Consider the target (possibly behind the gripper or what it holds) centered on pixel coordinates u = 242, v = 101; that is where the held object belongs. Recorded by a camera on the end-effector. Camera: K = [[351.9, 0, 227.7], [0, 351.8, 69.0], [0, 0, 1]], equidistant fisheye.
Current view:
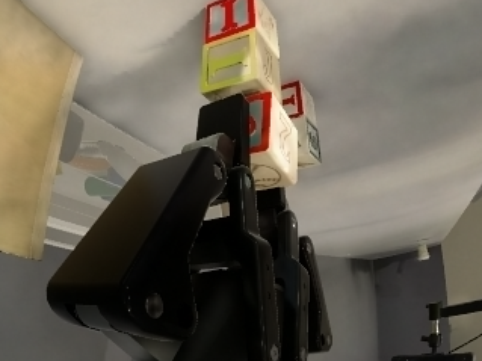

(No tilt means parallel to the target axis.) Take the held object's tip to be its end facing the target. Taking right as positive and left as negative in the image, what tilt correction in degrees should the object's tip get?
-6°

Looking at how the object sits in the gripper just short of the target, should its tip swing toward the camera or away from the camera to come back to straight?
Its tip should swing 11° toward the camera.

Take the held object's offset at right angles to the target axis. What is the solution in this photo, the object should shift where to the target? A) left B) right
A

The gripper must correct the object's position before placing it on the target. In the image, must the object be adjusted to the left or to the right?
To the left

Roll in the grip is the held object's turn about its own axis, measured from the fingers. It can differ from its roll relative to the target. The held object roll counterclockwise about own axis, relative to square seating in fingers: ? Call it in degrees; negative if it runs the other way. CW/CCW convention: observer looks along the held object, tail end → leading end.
-1

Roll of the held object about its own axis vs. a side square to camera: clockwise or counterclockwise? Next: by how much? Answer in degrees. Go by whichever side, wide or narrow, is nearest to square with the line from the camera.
counterclockwise, 29°
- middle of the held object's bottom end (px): (256, 118)
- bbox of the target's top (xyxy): [199, 77, 283, 120]
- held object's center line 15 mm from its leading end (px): (253, 144)
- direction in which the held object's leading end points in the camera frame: [0.12, -0.70, 0.71]
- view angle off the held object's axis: 52°
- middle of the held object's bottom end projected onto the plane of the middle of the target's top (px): (255, 100)
